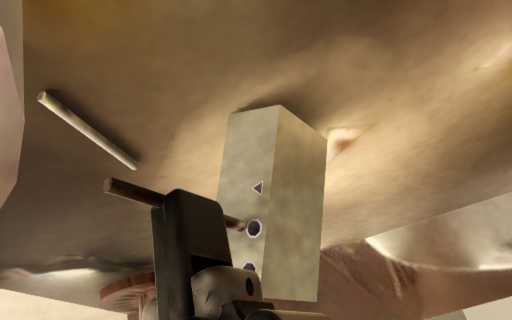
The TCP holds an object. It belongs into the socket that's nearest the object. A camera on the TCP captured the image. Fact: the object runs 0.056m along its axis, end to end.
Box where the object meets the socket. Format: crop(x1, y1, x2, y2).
crop(200, 180, 300, 280)
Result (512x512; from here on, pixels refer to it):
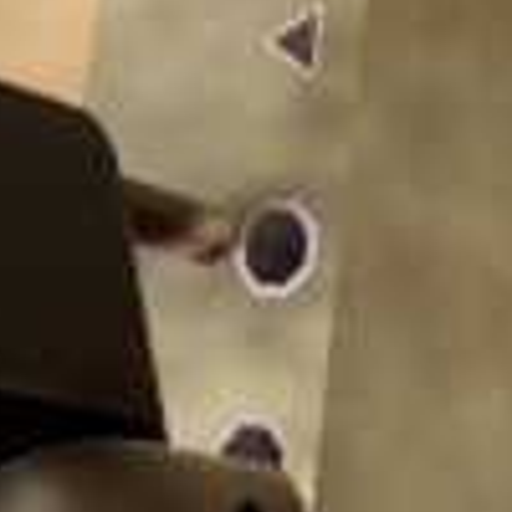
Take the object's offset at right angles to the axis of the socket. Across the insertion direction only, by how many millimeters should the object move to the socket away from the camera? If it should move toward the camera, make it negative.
-5 mm
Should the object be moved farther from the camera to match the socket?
No
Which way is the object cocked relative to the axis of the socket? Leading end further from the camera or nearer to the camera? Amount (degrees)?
Nearer, 2 degrees
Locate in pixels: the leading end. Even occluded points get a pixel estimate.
(209, 236)
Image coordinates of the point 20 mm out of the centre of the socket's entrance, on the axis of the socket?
(89, 192)
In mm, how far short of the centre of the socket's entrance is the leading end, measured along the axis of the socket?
2 mm
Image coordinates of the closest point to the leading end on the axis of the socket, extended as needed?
(263, 243)
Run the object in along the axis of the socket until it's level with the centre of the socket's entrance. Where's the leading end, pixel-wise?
(222, 239)
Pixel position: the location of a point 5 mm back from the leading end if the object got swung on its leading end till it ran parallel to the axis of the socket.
(165, 223)
